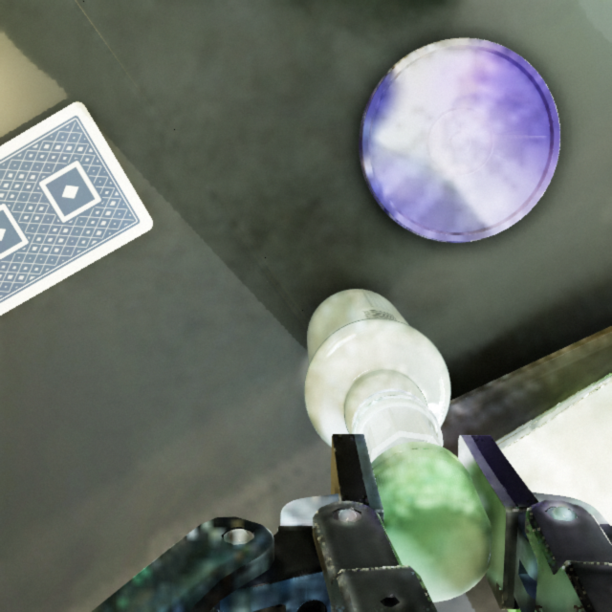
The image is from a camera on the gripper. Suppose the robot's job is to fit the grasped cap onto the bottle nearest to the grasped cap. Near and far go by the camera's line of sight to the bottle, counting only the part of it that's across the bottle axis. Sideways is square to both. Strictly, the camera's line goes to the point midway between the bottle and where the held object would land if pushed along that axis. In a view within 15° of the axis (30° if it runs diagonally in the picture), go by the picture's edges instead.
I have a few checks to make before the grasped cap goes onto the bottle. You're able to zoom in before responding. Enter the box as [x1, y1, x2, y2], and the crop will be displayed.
[310, 380, 520, 590]
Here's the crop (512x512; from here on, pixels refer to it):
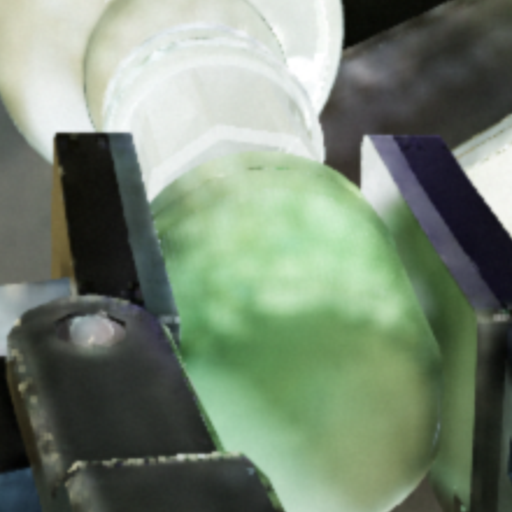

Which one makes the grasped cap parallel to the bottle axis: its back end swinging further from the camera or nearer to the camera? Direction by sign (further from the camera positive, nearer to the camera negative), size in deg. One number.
-7

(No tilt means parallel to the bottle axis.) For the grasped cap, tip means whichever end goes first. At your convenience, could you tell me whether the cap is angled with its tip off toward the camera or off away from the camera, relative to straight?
Toward

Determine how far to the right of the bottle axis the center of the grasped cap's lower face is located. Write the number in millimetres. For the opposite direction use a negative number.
-0.3

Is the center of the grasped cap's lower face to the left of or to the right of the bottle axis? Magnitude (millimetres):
Left, 0.3 mm

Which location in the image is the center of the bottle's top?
x=240, y=221

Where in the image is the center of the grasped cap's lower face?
x=255, y=269

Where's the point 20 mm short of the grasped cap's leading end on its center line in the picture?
x=294, y=400

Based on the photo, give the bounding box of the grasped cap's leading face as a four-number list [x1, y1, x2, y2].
[122, 149, 387, 383]

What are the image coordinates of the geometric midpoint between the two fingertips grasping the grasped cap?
x=243, y=231

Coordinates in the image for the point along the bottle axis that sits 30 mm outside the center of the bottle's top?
x=296, y=363

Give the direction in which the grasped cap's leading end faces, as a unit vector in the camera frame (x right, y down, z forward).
[-0.02, -0.30, 0.95]

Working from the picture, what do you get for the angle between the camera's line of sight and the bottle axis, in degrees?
24°

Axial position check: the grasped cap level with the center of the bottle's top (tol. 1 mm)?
No

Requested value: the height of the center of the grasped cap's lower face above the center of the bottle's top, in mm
10.9 mm

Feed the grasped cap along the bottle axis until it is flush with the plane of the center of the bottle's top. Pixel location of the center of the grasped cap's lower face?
x=237, y=223

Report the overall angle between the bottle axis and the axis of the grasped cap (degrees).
8°
